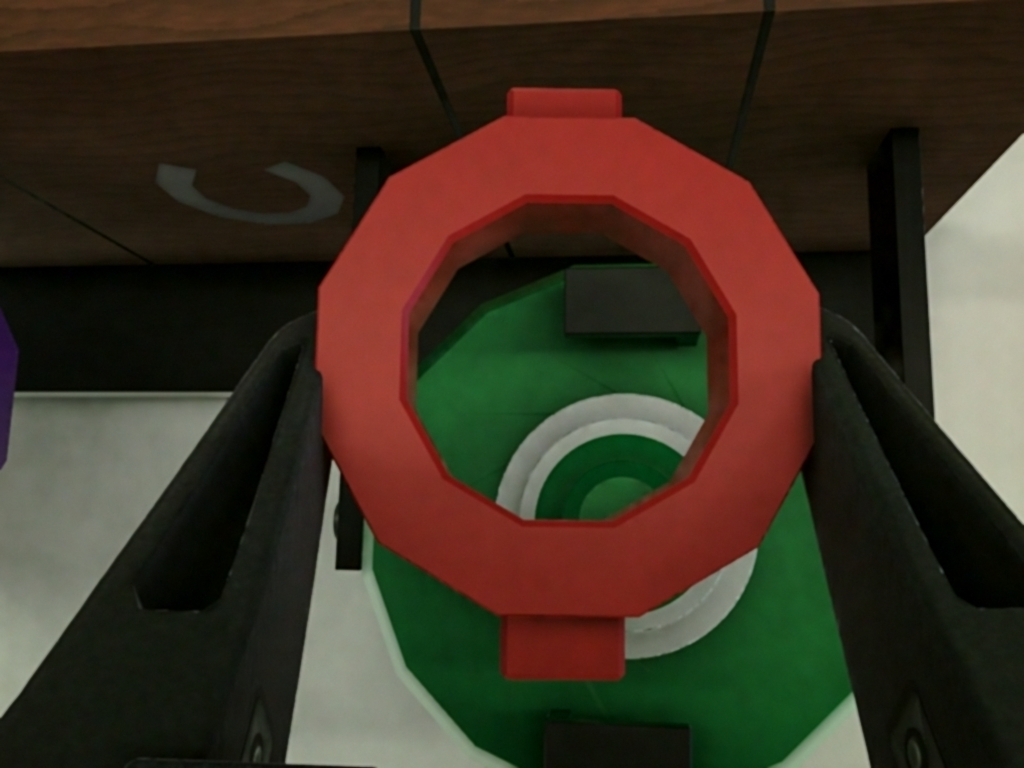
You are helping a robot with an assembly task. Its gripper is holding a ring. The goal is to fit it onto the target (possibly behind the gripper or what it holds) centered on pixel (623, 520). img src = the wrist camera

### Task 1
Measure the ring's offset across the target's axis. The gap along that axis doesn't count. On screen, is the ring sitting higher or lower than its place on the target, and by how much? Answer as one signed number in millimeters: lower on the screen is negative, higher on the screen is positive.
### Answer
+19.4 mm
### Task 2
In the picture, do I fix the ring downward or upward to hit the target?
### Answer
Fix it downward in the picture.
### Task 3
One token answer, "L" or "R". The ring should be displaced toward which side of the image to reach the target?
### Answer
R
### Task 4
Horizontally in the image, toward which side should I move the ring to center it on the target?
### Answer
The right.
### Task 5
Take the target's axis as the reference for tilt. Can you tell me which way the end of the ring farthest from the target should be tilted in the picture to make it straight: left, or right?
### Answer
Left
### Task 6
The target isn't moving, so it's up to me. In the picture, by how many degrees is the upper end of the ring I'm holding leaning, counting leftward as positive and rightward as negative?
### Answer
-8°
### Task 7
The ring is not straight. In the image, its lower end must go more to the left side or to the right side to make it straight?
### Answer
right
